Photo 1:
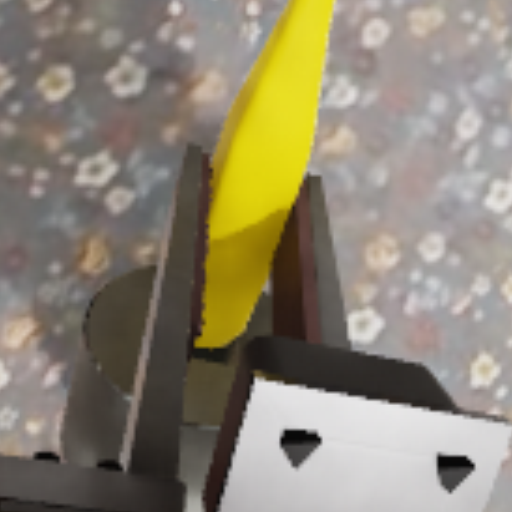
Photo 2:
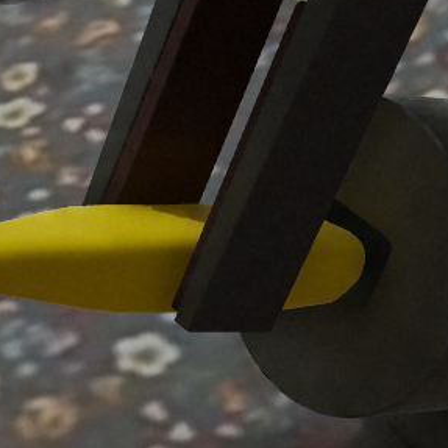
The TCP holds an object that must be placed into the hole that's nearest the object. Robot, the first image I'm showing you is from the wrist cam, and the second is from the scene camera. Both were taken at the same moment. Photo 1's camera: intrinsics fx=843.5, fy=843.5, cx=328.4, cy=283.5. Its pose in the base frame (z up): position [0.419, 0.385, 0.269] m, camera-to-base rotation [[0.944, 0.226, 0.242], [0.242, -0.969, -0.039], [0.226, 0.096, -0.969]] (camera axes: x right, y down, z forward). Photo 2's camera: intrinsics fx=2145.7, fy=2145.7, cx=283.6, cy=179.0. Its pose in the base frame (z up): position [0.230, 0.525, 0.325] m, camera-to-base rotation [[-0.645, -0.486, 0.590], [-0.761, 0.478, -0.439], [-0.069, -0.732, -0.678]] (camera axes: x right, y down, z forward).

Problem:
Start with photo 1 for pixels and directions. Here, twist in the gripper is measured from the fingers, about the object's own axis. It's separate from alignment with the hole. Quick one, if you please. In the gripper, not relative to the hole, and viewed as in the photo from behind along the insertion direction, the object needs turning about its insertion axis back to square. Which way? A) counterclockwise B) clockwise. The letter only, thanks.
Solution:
B
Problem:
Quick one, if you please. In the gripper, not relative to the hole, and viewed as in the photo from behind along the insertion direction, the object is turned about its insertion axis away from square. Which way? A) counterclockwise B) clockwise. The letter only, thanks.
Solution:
A
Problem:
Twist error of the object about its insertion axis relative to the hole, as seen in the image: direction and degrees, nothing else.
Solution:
counterclockwise 10°
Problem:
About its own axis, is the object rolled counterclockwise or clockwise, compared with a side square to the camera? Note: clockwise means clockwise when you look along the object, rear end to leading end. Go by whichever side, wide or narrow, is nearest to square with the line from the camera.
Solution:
Counterclockwise
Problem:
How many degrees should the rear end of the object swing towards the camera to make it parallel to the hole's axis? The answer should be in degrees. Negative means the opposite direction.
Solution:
0
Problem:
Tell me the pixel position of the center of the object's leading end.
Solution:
x=203, y=333
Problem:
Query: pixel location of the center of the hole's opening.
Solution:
x=202, y=337
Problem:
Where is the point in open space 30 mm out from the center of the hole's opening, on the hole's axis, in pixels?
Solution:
x=233, y=247
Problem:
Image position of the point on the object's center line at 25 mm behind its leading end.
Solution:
x=227, y=258
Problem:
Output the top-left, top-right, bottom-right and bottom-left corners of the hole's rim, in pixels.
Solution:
x=167, y=308, x=241, y=325, x=239, y=367, x=160, y=351
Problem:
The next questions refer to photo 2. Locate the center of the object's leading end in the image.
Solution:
x=337, y=255
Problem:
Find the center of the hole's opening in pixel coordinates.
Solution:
x=341, y=254
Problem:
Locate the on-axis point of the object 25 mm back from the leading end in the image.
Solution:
x=241, y=256
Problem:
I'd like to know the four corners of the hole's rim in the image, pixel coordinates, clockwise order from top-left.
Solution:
x=321, y=188, x=395, y=243, x=360, y=320, x=288, y=264
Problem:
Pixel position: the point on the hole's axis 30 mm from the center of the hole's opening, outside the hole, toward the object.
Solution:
x=226, y=254
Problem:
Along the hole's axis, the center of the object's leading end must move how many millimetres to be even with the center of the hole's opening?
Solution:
1 mm
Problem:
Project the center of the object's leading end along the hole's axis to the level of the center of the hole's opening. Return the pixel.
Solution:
x=341, y=255
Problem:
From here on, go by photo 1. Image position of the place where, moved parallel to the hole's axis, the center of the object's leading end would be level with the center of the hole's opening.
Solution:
x=201, y=337
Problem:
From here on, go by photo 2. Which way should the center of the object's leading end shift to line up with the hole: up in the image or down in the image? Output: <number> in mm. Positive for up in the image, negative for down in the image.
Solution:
0
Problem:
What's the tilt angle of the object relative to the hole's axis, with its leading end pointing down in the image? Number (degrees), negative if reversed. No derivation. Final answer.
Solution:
-1
